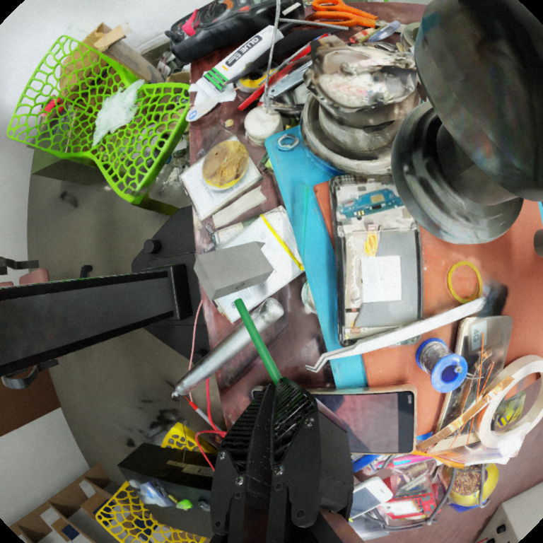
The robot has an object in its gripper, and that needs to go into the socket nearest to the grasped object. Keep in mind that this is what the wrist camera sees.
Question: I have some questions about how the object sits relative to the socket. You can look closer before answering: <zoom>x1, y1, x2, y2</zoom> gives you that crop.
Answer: <zoom>180, 240, 280, 340</zoom>
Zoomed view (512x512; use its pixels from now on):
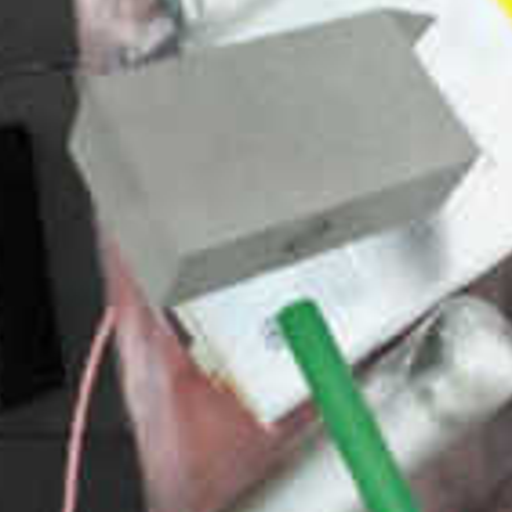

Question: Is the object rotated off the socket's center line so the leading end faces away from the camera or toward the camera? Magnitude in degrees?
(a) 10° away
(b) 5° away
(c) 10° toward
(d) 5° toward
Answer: a

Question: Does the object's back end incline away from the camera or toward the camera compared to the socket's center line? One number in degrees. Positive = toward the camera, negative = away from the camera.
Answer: 10

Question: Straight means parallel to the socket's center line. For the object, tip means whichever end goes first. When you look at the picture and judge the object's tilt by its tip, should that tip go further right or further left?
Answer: The tip should go further left.

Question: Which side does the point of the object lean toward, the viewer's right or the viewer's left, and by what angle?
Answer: The viewer's right, 4°

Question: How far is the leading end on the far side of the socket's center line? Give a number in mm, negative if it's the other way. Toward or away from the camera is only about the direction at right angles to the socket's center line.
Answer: 2

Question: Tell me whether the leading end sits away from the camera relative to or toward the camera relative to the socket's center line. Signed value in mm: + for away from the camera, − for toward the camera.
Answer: 2

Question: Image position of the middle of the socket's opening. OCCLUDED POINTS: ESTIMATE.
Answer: (308, 237)

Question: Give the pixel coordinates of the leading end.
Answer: (295, 309)

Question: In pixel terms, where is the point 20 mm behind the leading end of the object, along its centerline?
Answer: (352, 426)

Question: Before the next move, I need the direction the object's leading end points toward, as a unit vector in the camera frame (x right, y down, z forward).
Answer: [-0.45, -0.76, 0.47]

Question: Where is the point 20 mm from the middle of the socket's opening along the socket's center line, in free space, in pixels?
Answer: (377, 352)

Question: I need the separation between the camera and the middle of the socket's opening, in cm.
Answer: 18.7 cm

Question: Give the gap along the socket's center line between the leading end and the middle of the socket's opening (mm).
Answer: 8 mm

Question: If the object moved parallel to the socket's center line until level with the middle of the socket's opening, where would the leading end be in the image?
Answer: (269, 264)

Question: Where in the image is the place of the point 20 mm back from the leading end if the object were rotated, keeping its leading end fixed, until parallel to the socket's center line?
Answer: (364, 427)
